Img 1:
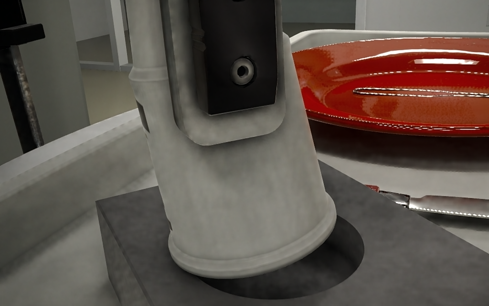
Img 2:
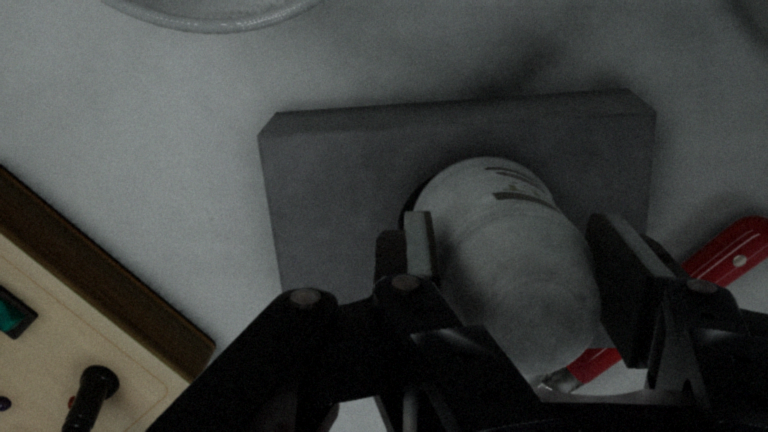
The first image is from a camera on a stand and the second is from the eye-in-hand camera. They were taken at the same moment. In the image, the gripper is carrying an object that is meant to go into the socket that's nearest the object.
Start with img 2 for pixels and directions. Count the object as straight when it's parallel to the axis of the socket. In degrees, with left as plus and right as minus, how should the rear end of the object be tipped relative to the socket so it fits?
+6°

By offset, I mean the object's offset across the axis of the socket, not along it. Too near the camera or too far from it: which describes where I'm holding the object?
Too near the camera.

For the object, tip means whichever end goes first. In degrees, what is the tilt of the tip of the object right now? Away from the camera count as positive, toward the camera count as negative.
+8°

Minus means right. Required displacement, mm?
3.8 mm

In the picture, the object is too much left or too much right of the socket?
Too much right
